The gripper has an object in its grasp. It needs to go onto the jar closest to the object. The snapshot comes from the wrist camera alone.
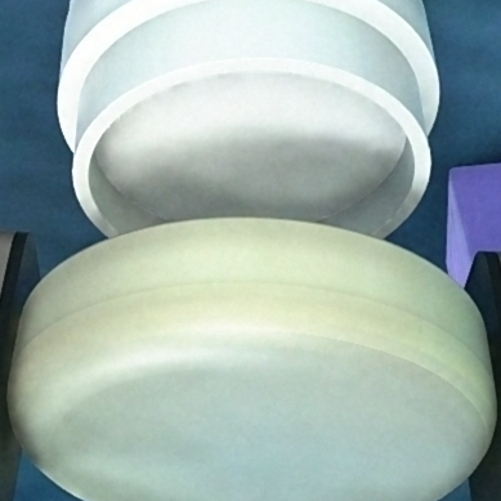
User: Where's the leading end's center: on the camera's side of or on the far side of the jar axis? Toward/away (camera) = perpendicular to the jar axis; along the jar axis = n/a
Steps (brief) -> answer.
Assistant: Leading end at x=249, y=349, jar at x=250, y=182
Gap along the axis ≈ 18.0 mm
Pushed straight on, it lands at x=244, y=226
Its miss has a component of 43.6 px away from the camera
Scale that way ≈ 4.64 px/mm
Offset = 43.6 / 4.64 = 9.4 mm
So: Far side
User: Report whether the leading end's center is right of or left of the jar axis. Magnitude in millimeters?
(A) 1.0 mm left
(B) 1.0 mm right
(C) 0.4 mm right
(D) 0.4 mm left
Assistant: A
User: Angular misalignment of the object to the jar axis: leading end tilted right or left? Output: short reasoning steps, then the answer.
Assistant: Leading end at x=249, y=349
10 mm back along its center line: x=248, y=427
If it were straight, that would be at x=253, y=428
The difference has a component of 4.8 px left
At about 8.79 px/mm, that's 4.8 / 8.79 = 0.5 mm
Its back end leans asin(0.5 / 10) = 3° that way, so its leading end points right
So: Right
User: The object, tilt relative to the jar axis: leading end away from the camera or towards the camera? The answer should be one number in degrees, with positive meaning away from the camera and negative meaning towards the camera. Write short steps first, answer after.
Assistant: Leading end at x=249, y=349
10 mm back along its center line: x=248, y=427
If it were straight, that would be at x=253, y=428
The difference has a component of 0.5 px towards the camera
At about 3.78 px/mm, that's 0.5 / 3.78 = 0.1 mm
Its back end leans asin(0.1 / 10) = 1° that way, so its leading end points away from the camera
So: 1
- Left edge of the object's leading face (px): x=23, y=347
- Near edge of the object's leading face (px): x=243, y=213
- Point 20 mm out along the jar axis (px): x=257, y=324
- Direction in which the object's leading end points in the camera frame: [0.05, -0.76, 0.64]
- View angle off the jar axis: 53°
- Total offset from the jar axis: 9.5 mm
